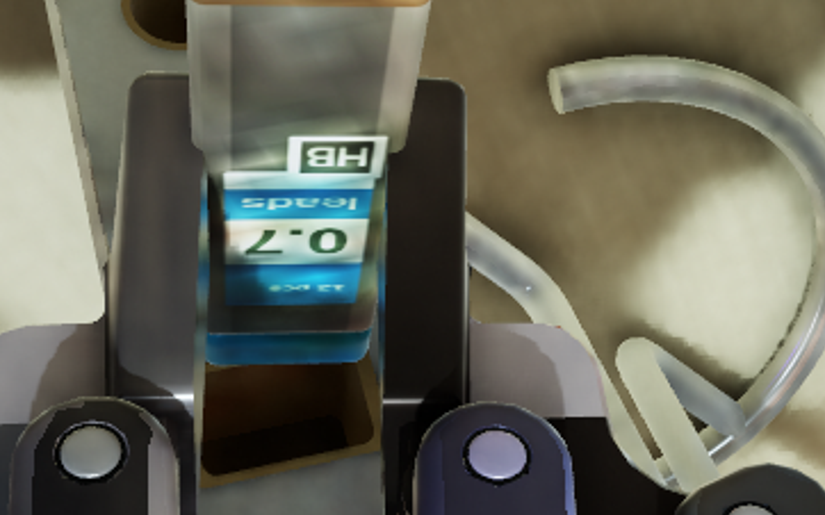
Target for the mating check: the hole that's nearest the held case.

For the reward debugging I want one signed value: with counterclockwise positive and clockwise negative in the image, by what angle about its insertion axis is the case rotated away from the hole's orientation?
-11°

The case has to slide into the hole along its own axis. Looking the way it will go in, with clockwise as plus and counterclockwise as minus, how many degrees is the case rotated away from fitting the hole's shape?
+11°

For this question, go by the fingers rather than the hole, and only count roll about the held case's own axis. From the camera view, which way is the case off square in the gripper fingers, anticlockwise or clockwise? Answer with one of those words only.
anticlockwise

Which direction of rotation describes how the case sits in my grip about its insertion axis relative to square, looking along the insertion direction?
Counterclockwise

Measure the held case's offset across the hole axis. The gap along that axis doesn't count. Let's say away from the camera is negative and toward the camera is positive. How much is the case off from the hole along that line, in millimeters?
-1.6 mm

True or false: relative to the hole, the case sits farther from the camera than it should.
True

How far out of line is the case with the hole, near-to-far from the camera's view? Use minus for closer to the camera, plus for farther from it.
+1.6 mm

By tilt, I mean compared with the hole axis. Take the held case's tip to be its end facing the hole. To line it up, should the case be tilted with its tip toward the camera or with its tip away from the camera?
Tilt it 2° with its tip toward the camera.

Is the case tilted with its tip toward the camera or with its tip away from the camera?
It's tilted 2° with its tip away from the camera.
